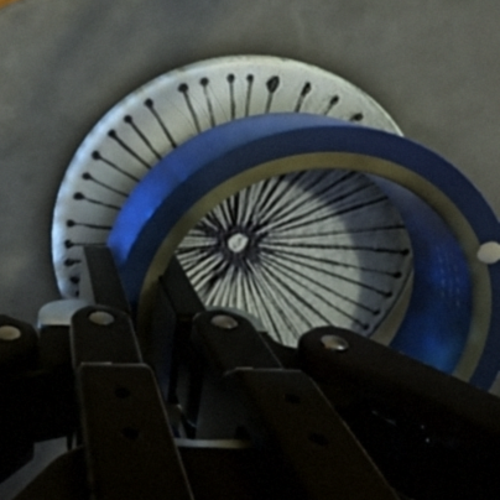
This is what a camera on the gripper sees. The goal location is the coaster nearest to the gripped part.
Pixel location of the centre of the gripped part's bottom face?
(273, 285)

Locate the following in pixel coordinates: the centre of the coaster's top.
(237, 244)

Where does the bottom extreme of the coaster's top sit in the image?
(219, 402)

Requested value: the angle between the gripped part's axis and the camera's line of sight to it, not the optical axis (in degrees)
29°

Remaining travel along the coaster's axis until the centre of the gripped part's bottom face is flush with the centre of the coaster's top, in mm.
9 mm

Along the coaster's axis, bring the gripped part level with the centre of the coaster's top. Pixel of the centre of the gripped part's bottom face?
(262, 270)

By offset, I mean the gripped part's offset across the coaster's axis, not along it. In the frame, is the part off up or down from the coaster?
down

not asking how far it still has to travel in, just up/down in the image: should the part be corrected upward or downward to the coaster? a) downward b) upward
b

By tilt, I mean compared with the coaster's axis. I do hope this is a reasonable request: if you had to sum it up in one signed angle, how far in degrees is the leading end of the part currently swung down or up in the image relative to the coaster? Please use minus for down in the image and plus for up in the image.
-6°

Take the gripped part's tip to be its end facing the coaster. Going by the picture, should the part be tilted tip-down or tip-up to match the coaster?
tip-up

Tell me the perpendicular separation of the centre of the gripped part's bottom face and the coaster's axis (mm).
11 mm
